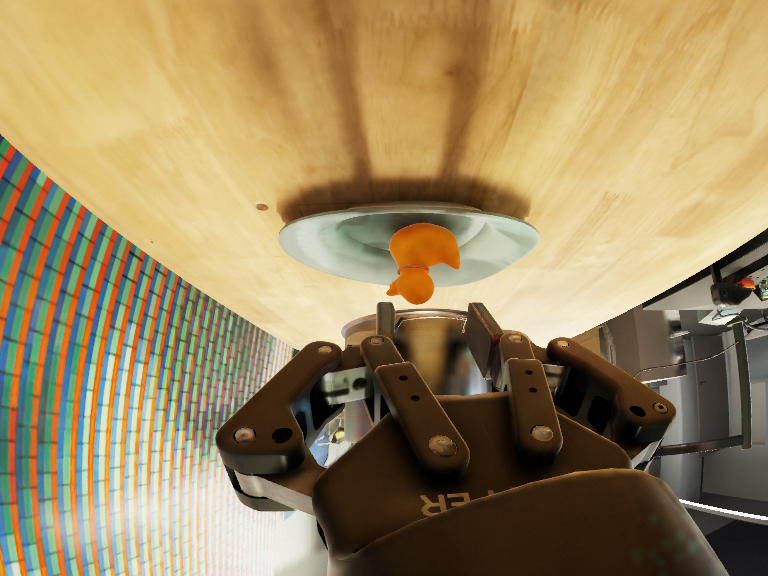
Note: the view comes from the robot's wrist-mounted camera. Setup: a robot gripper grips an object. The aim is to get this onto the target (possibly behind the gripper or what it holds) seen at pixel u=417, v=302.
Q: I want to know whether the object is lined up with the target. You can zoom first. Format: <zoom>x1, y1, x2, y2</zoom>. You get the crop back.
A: <zoom>260, 170, 520, 430</zoom>
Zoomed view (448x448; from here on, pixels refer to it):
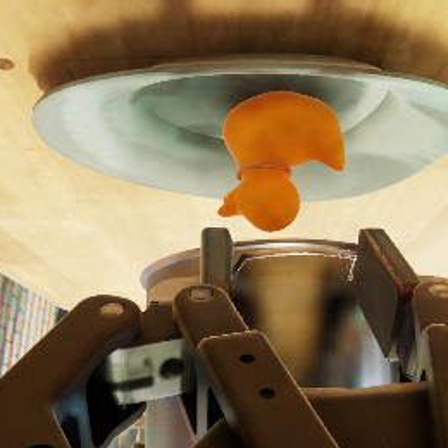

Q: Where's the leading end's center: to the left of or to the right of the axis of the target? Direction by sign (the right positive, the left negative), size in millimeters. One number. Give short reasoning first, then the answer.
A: Leading end at [270, 279], target at [270, 228]
Gap along the axis ≈ 19.9 mm
Pushed straight on, it lands at [269, 227]
Its miss has a component of 0.7 px to the left
Scale that way ≈ 2.64 px/mm
Offset = 0.7 / 2.64 = 0.3 mm
Final answer: -0.3

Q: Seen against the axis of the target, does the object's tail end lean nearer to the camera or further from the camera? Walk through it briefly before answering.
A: If it were straight, the object would be seen about 78° from end-on
It's seen about 75° from end-on
Its tail end leans 78 - 75 = 3° nearer to the camera, so its leading end points further from the camera
Final answer: nearer

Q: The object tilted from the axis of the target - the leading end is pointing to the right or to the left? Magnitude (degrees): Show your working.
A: Leading end at [270, 279]
20 mm back along its center line: [272, 332]
If it were straight, that would be at [270, 332]
The difference has a component of 2.1 px to the right
At about 2.76 px/mm, that's 2.1 / 2.76 = 0.8 mm
Its tail end leans asin(0.8 / 20) = 2° that way, so its leading end points to the left
Final answer: 2 deg left

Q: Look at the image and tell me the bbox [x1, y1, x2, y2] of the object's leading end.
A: [139, 236, 399, 307]

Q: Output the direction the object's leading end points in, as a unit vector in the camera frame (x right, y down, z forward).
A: [-0.01, -0.92, 0.38]

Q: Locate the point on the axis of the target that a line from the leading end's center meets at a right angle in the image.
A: [270, 279]
